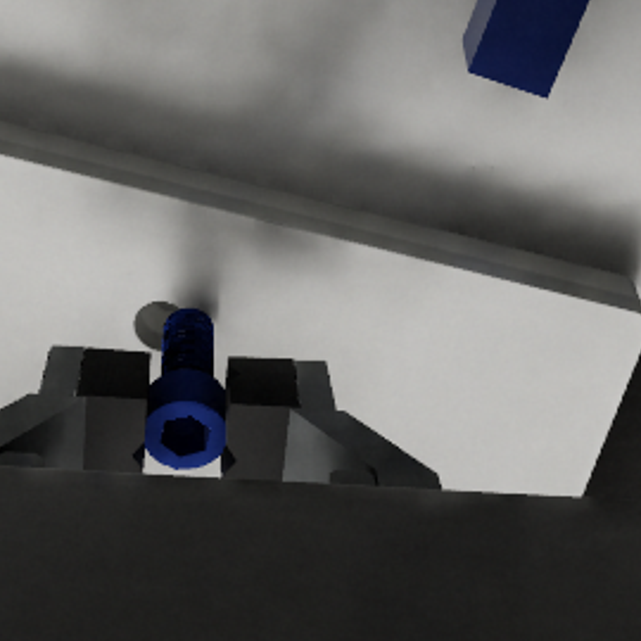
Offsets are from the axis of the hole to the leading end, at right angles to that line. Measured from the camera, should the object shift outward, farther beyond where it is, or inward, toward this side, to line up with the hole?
Outward
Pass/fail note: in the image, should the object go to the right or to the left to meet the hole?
To the left
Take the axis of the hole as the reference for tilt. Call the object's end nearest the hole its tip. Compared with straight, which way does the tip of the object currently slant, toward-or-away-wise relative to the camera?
Toward the camera
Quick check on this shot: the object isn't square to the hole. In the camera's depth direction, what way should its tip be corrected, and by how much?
Away from the camera, 3.4°
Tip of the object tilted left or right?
Left
